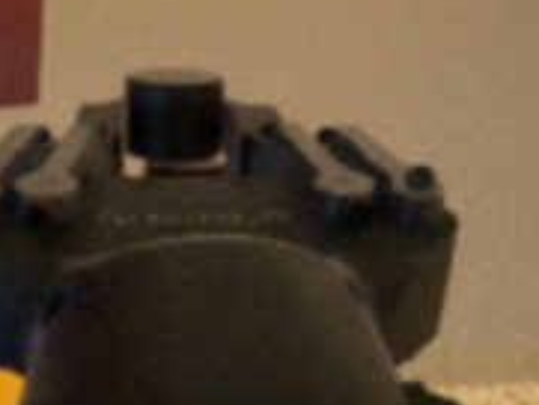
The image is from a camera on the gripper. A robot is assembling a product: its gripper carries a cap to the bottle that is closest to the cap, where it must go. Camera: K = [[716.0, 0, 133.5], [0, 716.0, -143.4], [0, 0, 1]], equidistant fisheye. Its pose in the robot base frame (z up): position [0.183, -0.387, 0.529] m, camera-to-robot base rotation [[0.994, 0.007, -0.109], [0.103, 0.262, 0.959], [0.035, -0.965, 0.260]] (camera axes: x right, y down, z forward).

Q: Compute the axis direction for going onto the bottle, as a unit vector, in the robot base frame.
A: [0.00, 0.00, -1.00]
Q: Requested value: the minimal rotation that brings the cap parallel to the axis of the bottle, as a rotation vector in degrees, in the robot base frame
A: [-8, 0, 0]
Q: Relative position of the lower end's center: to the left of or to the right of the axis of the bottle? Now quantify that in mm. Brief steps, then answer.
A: Lower end at (173, 149), bottle at (186, 162)
Gap along the axis ≈ 6.0 mm
Pushed straight on, it lands at (172, 167)
Its miss has a component of 13.8 px to the left
Scale that way ≈ 3.12 px/mm
Offset = 13.8 / 3.12 = 4.4 mm
Final answer: 4.4 mm left
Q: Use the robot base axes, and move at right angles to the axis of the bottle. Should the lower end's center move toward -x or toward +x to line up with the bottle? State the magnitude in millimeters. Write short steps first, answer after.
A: Move to the right ≈ 4.4 mm, along [1.00, 0.03, 0.00]
Move further from the camera ≈ 10.8 mm, along [-0.03, 1.00, 0.00]
x: 4.4 × 1.0 + 10.8 × -0.03 = 4.1 mm
Final answer: 4.1 mm +x
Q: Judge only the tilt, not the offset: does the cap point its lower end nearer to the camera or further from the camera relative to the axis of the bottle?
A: Further
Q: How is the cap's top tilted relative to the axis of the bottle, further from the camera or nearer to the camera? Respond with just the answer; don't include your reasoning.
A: Nearer
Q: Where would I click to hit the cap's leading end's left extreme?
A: (123, 147)
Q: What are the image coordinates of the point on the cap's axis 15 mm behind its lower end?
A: (174, 103)
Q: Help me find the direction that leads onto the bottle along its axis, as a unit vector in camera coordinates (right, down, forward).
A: [-0.03, 0.96, -0.26]
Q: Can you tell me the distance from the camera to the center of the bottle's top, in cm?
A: 24.2 cm
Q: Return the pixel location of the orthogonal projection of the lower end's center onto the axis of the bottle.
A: (187, 144)
